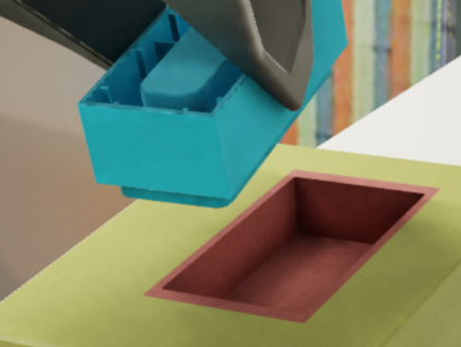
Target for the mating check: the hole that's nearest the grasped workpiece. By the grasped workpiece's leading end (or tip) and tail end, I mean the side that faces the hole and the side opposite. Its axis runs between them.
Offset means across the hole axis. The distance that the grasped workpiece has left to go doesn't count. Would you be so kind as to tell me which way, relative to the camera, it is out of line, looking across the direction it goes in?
Away from the camera
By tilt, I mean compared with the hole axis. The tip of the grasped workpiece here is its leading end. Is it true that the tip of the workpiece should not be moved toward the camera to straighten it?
No
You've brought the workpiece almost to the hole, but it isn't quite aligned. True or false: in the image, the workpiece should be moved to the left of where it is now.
False
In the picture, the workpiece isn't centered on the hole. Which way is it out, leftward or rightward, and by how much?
Leftward, 13.4 mm
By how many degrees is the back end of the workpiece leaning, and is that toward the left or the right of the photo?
6°, toward the left.
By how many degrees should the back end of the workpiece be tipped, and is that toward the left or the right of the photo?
6°, toward the right.
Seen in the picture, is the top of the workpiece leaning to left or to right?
left
